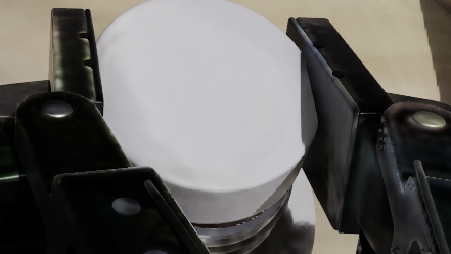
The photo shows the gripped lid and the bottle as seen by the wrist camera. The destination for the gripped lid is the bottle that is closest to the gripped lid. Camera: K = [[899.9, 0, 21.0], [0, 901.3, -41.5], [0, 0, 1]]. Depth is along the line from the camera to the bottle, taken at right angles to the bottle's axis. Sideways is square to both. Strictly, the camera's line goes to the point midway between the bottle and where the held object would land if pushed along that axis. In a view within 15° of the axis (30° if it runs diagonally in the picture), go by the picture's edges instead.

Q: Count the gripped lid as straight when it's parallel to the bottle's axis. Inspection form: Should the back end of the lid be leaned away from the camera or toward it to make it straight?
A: The back end should be leaned 5° toward the camera.
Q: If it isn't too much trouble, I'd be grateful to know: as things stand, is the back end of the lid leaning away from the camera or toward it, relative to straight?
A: Away
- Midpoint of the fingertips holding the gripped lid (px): [183, 60]
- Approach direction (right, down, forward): [0.00, 0.59, 0.81]
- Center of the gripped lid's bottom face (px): [191, 118]
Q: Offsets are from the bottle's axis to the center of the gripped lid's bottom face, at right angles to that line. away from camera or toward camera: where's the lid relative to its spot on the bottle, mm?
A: toward camera, 1.7 mm
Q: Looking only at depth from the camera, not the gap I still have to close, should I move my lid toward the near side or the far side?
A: Toward the far side.
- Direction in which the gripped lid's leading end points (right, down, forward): [-0.02, 0.66, 0.75]
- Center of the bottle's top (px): [203, 146]
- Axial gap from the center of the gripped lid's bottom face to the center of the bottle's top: 12.1 mm
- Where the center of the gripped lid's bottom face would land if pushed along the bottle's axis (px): [182, 147]
